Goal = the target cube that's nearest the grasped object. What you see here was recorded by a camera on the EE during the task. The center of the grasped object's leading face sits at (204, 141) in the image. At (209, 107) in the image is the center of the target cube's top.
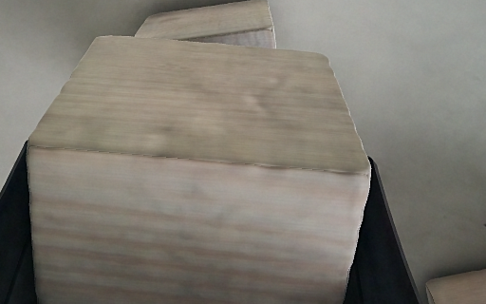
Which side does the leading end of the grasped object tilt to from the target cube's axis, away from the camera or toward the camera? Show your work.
If it were straight, the grasped object would be seen about 24° from end-on
It's seen about 29° from end-on
Its back end leans 29 - 24 = 5° away from the camera, so its leading end points toward the camera
Answer: toward

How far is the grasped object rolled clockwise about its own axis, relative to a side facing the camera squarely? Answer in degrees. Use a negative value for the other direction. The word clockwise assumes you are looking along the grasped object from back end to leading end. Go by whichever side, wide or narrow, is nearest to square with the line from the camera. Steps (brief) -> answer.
Across its leading end, its midline runs from (98, 132) to (311, 150)
Square to the camera, that would run from (98, 129) to (311, 153)
So it's rolled about 2° counterclockwise
Answer: -2

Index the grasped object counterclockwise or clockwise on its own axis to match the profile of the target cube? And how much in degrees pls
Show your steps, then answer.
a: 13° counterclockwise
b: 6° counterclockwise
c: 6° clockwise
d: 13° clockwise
Across its leading end, its midline runs from (98, 132) to (311, 150)
Matched to the target cube, that would run from (101, 153) to (312, 129)
So it's rolled about 13° clockwise
Answer: a

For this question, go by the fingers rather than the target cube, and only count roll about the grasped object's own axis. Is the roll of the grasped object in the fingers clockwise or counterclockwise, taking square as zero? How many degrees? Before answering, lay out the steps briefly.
Across its leading end, its midline runs from (98, 132) to (311, 150)
Square in the fingers, that would run from (98, 133) to (311, 149)
So it's rolled about 1° clockwise
Answer: clockwise, 1°
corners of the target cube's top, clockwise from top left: (124, 47), (273, 26), (289, 163), (152, 179)
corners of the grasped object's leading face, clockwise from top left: (97, 32), (328, 51), (297, 235), (99, 217)
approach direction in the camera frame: [0.06, -0.36, 0.93]
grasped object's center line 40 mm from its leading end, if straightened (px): (191, 237)
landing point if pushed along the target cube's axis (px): (209, 108)
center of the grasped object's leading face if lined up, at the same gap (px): (205, 140)
